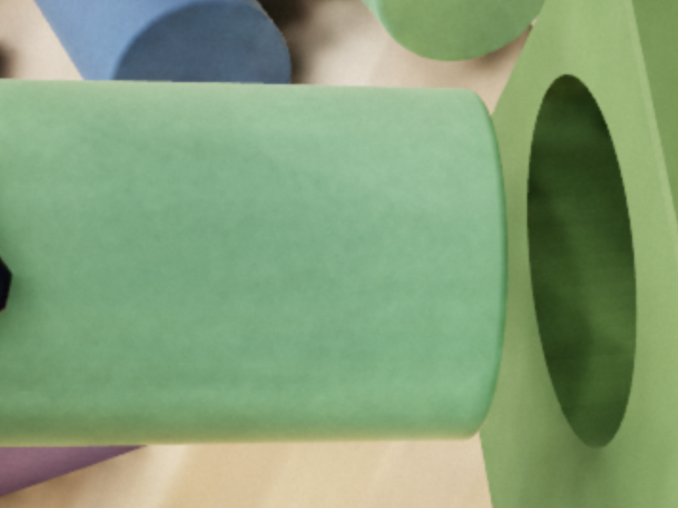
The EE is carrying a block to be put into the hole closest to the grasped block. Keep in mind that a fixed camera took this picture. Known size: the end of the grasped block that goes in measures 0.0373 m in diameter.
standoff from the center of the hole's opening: 11.7 mm
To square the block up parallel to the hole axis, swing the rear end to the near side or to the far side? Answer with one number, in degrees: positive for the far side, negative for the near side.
-1
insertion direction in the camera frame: [0.96, -0.10, 0.27]
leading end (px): (472, 265)
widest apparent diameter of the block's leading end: 351 px
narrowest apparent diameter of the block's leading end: 74 px
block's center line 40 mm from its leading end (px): (89, 261)
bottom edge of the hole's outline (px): (594, 448)
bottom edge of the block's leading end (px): (471, 440)
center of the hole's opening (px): (578, 262)
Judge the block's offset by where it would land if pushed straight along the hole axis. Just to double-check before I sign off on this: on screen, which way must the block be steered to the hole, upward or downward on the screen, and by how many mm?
Downward, 0.7 mm
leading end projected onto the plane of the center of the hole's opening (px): (577, 256)
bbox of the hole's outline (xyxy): [527, 75, 636, 448]
